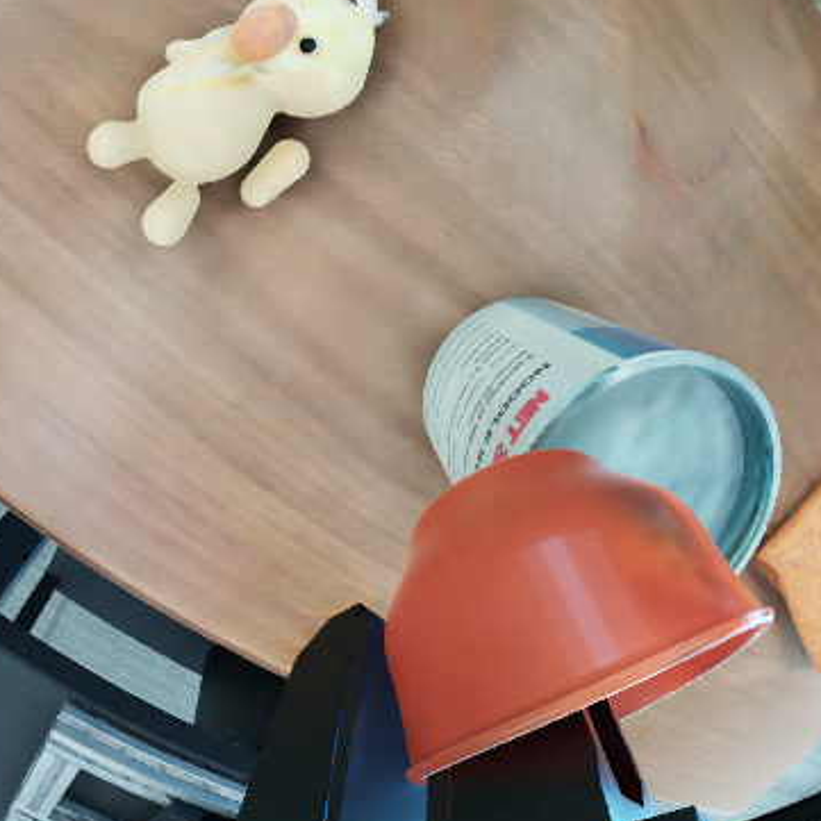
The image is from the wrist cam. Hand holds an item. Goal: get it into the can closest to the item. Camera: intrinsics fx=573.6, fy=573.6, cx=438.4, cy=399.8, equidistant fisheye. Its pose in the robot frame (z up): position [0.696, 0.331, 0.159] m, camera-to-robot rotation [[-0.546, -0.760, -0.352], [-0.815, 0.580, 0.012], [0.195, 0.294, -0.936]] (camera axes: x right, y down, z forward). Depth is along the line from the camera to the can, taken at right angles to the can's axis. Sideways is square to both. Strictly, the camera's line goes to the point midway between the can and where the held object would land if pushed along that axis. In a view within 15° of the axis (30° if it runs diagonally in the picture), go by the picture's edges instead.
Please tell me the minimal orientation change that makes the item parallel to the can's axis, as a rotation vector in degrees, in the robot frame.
[9, 29, 0]

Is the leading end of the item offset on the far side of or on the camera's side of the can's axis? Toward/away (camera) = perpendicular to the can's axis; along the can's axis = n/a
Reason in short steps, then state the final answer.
Leading end at [505, 507], can at [657, 519]
Gap along the axis ≈ 12.3 mm
Pushed straight in, it lands at [482, 471]
Its miss has a component of 153.8 px towards the camera
Scale that way ≈ 4.57 px/mm
Offset = 153.8 / 4.57 = 33.7 mm
Answer: camera's side

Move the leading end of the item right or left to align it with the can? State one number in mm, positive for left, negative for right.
-16.7

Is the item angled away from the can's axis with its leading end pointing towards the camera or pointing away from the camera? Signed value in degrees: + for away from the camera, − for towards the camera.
-28

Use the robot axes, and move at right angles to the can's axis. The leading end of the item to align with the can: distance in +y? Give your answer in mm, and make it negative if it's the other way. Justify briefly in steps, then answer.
Move right ≈ 16.7 mm, along [0.14, -0.99, 0.00]
Move away from the camera ≈ 33.6 mm, along [-0.99, -0.14, 0.00]
y: 16.7 × -0.99 + 33.6 × -0.14 = -21.2 mm
Answer: -21.2

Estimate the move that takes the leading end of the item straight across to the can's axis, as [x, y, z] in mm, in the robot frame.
[-30.9, -21.3, 0.0]

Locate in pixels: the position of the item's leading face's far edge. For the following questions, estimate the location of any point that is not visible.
[548, 528]

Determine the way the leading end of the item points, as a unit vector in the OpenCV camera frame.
[-0.31, -0.71, 0.64]

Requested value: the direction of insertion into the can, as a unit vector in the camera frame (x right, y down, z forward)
[-0.20, -0.29, 0.94]

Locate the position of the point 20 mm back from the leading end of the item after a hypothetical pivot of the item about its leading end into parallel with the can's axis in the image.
[558, 588]

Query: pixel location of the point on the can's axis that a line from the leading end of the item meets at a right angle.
[692, 552]
